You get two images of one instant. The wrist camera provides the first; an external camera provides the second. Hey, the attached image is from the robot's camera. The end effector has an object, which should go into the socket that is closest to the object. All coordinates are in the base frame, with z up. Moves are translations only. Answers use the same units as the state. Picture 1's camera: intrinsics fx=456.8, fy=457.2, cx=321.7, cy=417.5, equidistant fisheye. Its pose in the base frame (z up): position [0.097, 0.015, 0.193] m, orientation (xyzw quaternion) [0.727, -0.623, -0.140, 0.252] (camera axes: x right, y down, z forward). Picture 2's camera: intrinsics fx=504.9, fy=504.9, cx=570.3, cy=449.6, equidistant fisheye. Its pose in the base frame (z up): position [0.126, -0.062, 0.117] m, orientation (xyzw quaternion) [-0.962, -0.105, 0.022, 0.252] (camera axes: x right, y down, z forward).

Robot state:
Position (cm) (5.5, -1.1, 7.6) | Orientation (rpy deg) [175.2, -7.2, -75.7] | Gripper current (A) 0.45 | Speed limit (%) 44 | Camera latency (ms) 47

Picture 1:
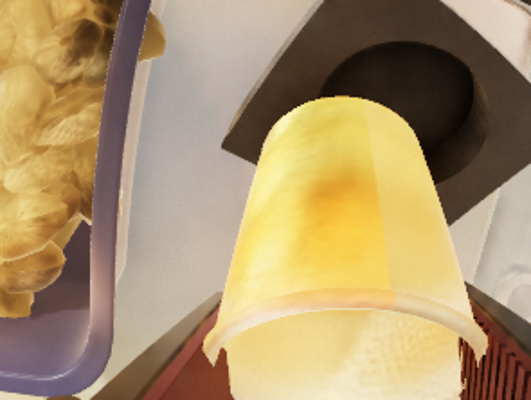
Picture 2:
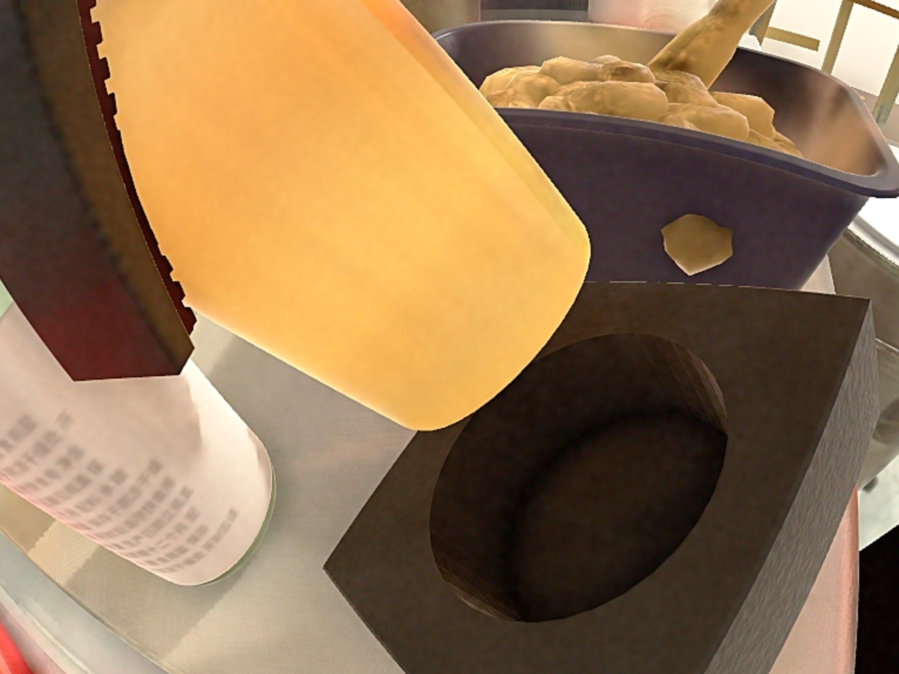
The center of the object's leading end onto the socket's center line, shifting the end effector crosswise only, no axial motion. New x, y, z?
(6.3, -2.9, 8.2)
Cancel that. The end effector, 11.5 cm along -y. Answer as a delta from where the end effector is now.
(0.0, -11.5, 0.0)
